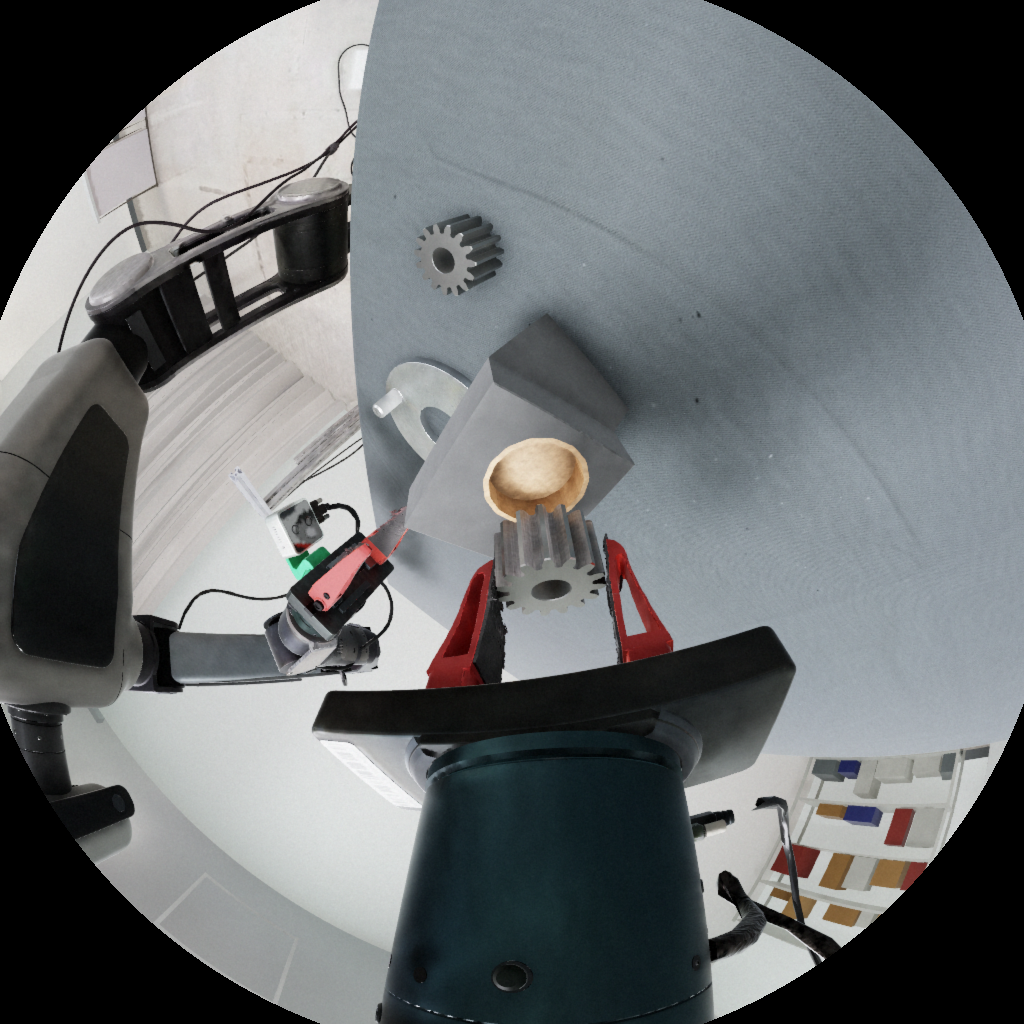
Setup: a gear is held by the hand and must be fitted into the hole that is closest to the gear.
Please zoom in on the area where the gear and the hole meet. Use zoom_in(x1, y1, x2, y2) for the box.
zoom_in(380, 400, 640, 660)
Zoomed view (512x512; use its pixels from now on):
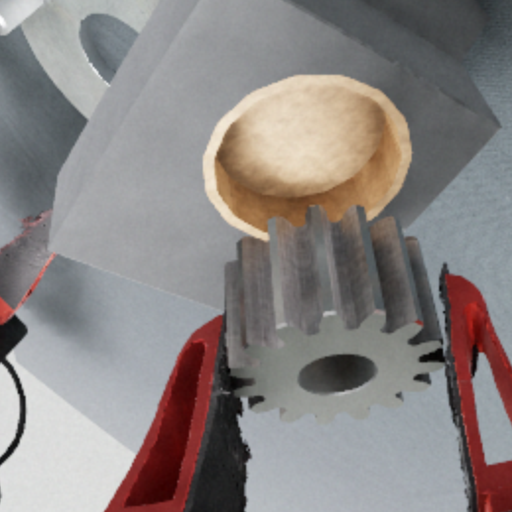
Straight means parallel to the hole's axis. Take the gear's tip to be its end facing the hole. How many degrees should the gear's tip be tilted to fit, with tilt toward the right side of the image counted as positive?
-5°
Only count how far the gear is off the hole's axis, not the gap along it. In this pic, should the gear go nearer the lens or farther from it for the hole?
Nearer
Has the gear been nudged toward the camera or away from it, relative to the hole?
Away from it
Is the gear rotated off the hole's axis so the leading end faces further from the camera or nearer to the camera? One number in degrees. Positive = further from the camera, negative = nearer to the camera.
-5
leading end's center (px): (323, 271)
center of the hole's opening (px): (309, 166)
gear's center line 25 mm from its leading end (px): (337, 373)
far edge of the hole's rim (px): (326, 232)
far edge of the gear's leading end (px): (338, 325)
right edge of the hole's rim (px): (401, 142)
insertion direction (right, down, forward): [-0.12, -0.66, 0.74]
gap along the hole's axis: 26.6 mm
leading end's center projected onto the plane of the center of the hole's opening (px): (303, 192)
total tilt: 7 degrees
